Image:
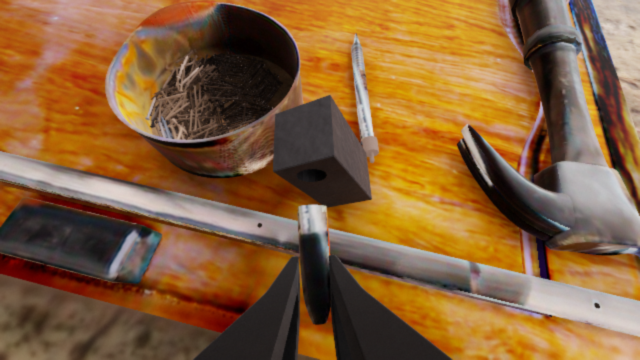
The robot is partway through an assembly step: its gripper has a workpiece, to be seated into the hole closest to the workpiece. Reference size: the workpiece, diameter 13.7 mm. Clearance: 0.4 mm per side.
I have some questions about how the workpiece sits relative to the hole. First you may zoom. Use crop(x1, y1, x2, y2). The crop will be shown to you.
crop(200, 150, 410, 360)
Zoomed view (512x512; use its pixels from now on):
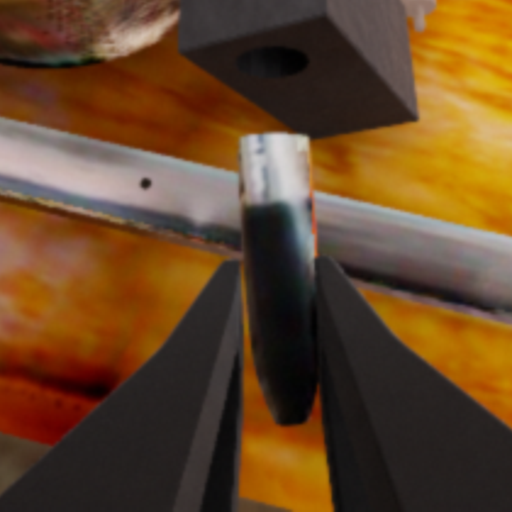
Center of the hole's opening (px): (272,63)
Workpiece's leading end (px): (273,137)
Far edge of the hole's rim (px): (272,78)
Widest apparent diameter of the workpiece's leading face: 71 px
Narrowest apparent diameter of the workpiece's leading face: 10 px
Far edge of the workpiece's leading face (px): (273,142)
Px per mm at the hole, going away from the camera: 2.2
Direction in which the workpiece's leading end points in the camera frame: [-0.05, -0.97, 0.24]
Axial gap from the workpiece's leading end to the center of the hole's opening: 14.3 mm
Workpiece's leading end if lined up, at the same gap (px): (273,133)
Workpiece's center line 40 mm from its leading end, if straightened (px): (279,372)
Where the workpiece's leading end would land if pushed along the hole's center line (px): (271,68)

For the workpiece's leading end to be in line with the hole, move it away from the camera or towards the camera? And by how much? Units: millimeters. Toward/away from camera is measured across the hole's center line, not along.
Towards, 2.5 mm

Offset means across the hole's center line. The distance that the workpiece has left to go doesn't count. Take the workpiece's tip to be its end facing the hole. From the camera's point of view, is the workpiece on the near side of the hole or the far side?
The far side.

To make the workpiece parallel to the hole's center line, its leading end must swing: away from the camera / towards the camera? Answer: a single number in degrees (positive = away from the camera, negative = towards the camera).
10

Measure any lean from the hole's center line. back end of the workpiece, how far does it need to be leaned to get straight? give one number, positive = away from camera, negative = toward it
-10°
